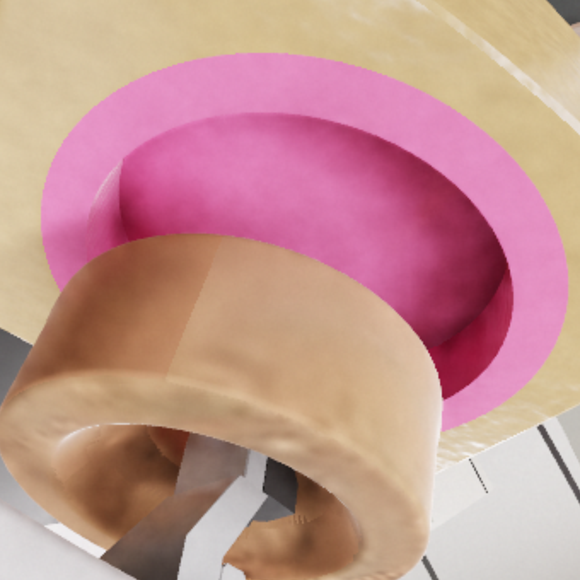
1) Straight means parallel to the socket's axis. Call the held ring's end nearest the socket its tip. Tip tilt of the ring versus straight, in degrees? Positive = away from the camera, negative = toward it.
+2.9°
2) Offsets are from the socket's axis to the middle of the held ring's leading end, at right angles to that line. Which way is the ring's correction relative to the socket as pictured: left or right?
Right
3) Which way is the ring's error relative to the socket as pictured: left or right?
Left
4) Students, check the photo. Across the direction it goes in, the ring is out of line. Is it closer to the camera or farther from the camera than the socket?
Farther
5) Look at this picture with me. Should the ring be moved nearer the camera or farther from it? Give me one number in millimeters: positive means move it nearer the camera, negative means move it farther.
+14 mm
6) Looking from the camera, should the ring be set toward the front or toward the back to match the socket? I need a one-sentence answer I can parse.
It should be set toward the front.
